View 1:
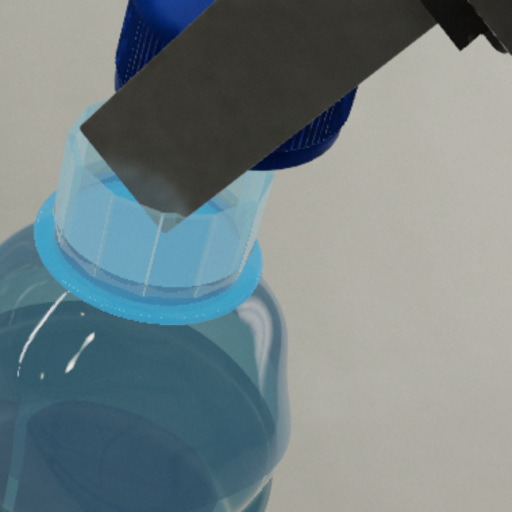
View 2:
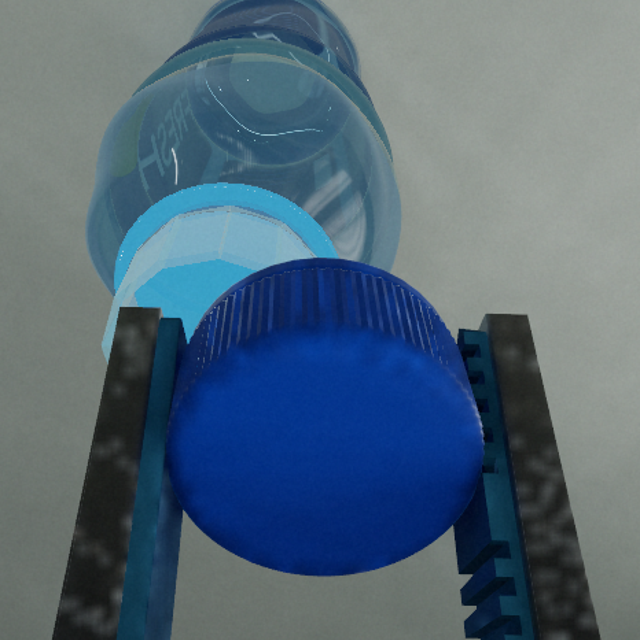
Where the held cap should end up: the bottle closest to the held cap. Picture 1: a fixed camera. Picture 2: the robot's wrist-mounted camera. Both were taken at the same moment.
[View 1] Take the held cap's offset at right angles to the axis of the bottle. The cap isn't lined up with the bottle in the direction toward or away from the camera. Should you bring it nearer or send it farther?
Nearer
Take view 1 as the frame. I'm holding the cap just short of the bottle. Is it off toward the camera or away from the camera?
It's off away from the camera.
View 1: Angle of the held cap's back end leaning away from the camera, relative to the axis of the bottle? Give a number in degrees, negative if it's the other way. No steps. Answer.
0
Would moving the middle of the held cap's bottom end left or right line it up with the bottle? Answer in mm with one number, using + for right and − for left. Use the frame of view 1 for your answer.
-7.1
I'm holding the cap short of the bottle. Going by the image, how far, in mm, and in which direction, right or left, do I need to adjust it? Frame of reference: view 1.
7.1 mm, left
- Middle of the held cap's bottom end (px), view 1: (227, 102)
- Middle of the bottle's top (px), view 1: (171, 153)
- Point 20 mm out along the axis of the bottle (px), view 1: (195, 54)
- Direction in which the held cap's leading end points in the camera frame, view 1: [-0.15, 0.71, 0.69]
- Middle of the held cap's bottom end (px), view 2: (320, 374)
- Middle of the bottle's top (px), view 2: (216, 354)
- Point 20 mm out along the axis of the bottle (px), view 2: (199, 440)
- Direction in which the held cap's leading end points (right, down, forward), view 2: [0.02, -0.44, 0.90]
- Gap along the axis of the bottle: 3.3 mm
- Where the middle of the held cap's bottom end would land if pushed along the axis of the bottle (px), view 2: (319, 361)
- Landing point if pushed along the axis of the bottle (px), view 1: (223, 117)
